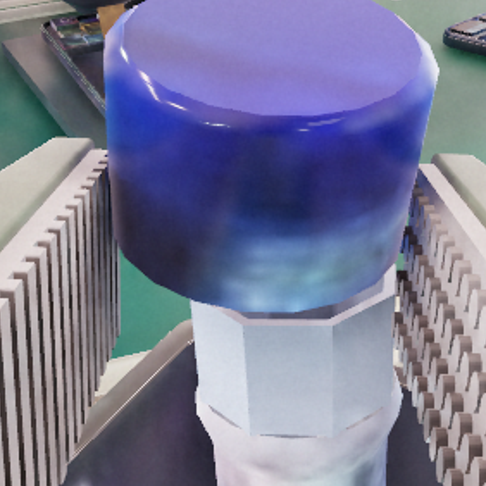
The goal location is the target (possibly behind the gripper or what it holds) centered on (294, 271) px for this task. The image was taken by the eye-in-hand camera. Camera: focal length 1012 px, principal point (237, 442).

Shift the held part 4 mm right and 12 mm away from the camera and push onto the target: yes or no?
No. Swing the held part's top 7 deg left and 8 deg away from the camera, pivoting on its lower end. Then make that move, and slide it straight on.
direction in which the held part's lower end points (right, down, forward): [-0.06, 0.68, 0.73]
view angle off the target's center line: 61 deg
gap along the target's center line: 14 mm
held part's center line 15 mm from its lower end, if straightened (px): (250, 90)
